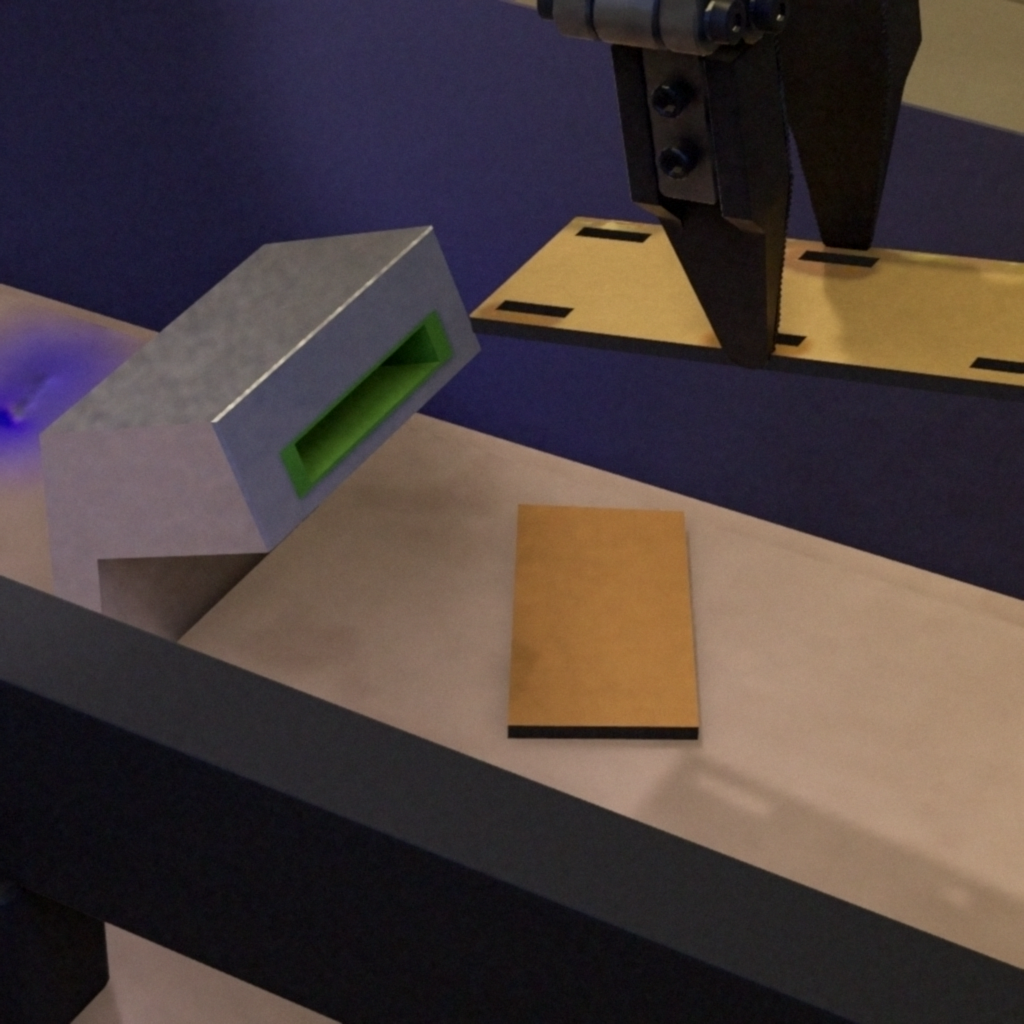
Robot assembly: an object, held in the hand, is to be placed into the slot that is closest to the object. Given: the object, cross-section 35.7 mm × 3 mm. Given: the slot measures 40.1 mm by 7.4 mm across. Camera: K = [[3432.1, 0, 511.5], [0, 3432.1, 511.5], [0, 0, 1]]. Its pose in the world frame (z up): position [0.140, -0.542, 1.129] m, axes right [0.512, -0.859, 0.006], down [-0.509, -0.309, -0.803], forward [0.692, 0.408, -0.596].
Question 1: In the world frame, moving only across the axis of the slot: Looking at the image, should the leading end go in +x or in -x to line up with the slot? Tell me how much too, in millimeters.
-x, 21 mm

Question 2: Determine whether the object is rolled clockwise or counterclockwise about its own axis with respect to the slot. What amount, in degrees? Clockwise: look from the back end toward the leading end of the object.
Clockwise, 1°

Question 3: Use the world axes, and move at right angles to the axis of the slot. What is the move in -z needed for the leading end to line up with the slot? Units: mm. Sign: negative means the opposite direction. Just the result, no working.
10

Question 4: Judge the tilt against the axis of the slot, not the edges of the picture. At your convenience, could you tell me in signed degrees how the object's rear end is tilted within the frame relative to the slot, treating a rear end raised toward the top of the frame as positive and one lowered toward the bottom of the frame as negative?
-10°

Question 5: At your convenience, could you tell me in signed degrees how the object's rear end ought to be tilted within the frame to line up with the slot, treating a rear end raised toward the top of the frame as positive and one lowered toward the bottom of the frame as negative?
+10°

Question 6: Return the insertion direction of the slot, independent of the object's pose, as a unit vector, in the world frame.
[0.00, 0.92, -0.40]

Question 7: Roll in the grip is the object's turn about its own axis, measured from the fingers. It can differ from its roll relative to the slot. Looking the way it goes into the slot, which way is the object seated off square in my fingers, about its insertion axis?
Clockwise

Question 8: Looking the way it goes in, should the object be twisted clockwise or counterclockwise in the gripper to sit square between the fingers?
It should be twisted counterclockwise in the gripper.

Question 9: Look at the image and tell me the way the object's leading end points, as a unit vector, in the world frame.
[-0.01, 0.98, -0.20]

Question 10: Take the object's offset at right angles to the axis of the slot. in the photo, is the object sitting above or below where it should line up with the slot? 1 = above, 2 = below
1

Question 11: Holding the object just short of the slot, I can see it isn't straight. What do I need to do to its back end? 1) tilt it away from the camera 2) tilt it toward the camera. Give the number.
2

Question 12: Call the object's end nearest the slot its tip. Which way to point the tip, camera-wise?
Away from the camera.

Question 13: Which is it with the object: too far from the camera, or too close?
Too far from the camera, 14 mm.

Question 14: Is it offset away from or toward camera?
Away
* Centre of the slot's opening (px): (369, 401)
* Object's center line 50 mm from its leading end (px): (795, 304)
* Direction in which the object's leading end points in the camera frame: [-0.85, -0.13, 0.51]
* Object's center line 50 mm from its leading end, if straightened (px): (779, 248)
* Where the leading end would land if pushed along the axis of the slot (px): (411, 284)
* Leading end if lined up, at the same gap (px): (483, 393)
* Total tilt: 12°
